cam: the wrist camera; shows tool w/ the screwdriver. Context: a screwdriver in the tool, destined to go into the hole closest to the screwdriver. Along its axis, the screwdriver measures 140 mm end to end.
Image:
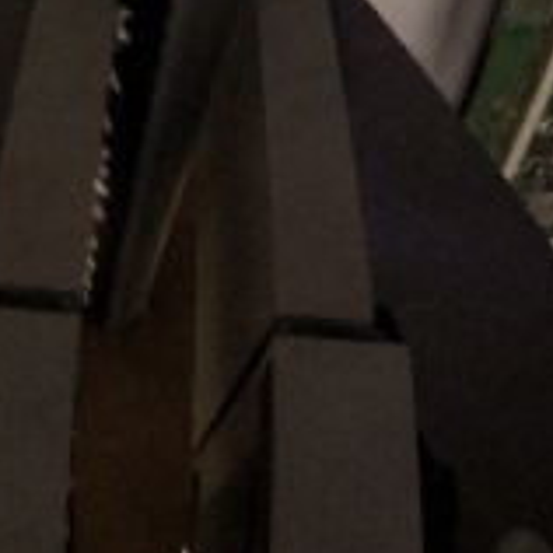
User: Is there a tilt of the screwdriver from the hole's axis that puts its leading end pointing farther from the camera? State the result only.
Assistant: no
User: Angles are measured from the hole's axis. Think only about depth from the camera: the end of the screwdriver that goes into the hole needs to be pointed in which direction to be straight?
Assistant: Away from the camera
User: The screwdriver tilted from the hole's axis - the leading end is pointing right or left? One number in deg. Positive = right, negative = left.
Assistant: -1
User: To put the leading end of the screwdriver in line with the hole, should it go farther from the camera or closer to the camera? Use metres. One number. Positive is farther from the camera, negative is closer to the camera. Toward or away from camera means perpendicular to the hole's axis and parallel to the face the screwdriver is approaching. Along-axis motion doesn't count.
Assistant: +0.0004
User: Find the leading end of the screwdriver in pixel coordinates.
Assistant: [109, 294]
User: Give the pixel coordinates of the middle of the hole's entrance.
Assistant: [111, 294]
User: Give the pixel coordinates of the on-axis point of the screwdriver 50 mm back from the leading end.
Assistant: [162, 51]
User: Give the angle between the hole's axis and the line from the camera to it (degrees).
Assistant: 25 degrees
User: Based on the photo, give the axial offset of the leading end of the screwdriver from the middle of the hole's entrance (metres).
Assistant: 0.0007 m
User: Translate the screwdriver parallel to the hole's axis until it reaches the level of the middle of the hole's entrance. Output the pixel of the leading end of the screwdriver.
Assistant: [109, 296]
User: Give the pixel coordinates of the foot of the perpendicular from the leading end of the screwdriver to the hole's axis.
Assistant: [111, 292]
